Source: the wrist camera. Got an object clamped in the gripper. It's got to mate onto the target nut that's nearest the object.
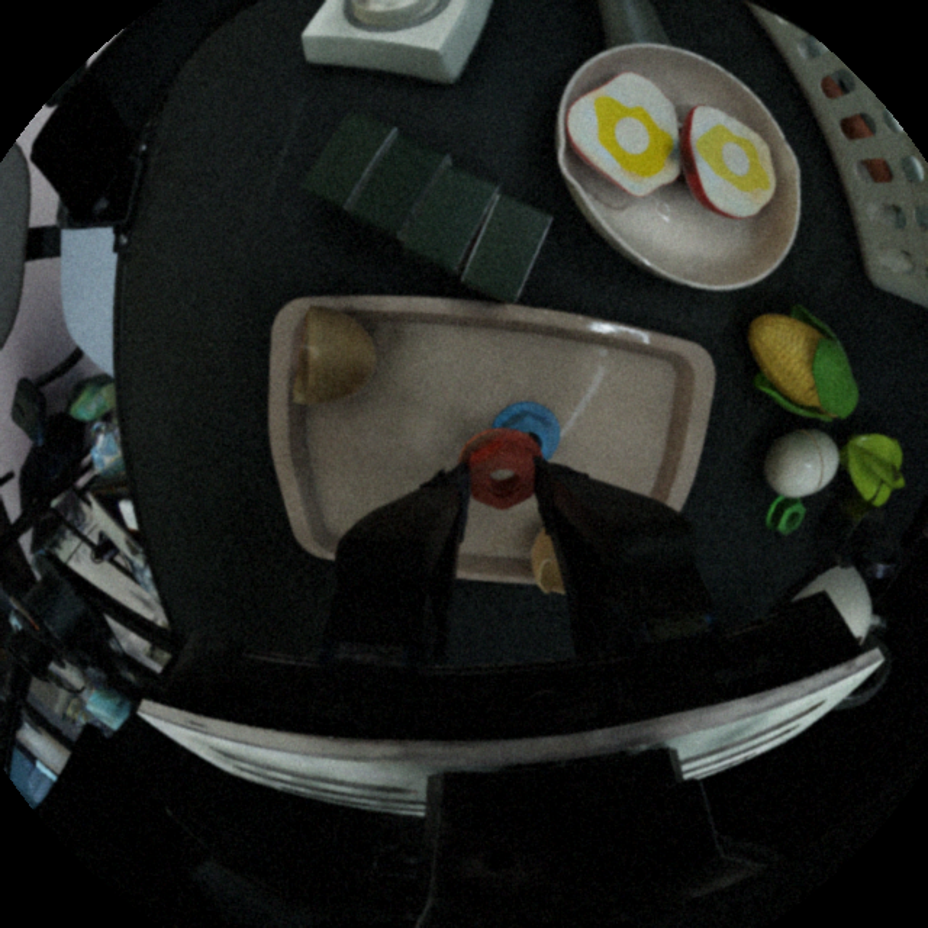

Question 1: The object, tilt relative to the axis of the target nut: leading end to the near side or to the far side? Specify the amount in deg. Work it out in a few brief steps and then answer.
If it were straight, the object would be seen about 27° from end-on
It's seen about 34° from end-on
Its back end leans 34 - 27 = 7° to the far side, so its leading end points to the near side
Answer: Near side, 7°
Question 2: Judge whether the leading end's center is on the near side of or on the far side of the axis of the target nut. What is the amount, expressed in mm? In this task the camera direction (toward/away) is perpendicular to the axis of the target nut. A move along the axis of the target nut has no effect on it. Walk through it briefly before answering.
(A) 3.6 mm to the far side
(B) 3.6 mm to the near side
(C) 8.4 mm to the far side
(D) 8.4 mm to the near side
Leading end at (500, 464), target nut at (528, 445)
Gap along the axis ≈ 21.8 mm
Pushed straight on, it lands at (499, 443)
Its miss has a component of 7.2 px to the near side
Scale that way ≈ 2.01 px/mm
Offset = 7.2 / 2.01 = 3.6 mm
Answer: B
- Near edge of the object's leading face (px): (493, 427)
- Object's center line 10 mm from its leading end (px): (502, 478)
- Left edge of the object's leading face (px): (459, 471)
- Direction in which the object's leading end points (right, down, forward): [0.02, -0.55, 0.83]
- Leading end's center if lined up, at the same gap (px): (533, 466)
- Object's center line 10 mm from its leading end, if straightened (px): (501, 476)
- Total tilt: 7°
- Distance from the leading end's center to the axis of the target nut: 13.3 mm
